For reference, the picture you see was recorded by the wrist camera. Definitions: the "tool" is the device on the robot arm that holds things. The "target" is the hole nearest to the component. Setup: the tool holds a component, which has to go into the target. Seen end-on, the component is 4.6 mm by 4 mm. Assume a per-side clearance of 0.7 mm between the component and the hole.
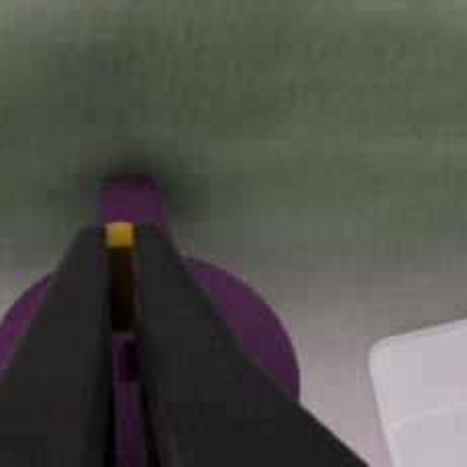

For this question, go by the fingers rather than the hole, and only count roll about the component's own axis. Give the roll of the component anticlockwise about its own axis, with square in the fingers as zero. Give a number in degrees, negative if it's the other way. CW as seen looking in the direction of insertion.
0

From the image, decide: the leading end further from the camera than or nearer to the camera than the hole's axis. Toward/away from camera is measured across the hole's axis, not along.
Nearer

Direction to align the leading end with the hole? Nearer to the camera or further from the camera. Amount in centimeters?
Further, 0.52 cm

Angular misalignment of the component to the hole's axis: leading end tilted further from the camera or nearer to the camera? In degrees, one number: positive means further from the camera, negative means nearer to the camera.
-1

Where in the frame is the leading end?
(122, 315)

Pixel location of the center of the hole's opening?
(139, 360)

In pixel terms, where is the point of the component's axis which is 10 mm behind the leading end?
(119, 246)

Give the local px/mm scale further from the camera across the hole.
6.7

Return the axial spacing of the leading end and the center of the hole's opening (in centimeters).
1.31 cm

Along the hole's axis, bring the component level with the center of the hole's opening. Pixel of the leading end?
(126, 397)
